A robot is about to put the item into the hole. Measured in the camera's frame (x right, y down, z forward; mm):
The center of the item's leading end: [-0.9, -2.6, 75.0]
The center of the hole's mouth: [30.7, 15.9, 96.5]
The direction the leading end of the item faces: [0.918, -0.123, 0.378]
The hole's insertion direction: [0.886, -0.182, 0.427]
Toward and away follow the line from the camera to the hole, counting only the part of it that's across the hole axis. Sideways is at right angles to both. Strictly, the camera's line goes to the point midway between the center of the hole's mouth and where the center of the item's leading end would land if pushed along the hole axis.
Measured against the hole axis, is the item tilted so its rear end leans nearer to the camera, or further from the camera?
further
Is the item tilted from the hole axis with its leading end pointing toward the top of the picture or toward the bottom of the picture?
down
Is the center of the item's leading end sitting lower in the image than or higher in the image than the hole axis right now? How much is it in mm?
23 mm higher
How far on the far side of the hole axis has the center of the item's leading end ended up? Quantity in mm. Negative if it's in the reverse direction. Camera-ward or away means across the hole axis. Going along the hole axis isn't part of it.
-11
